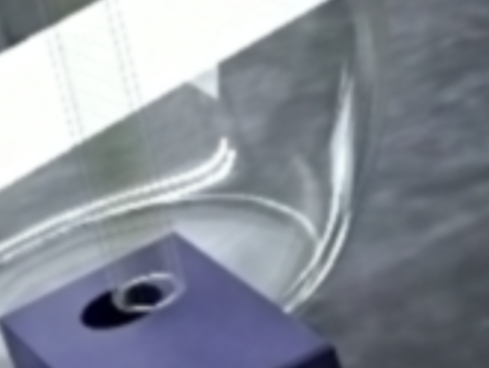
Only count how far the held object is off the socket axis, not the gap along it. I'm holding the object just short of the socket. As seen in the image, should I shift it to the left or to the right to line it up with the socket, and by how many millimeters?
To the left, 4 mm

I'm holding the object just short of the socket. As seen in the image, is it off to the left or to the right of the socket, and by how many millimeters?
To the right, 4 mm

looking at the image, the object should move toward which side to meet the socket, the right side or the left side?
the left side

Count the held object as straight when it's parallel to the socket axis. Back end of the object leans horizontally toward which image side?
Right

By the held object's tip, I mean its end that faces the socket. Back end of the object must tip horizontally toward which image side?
Left

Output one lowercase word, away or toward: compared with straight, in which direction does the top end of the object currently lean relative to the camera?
toward

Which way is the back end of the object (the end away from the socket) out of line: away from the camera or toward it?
Toward it

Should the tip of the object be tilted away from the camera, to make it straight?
No

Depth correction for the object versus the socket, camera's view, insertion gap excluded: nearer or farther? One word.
farther
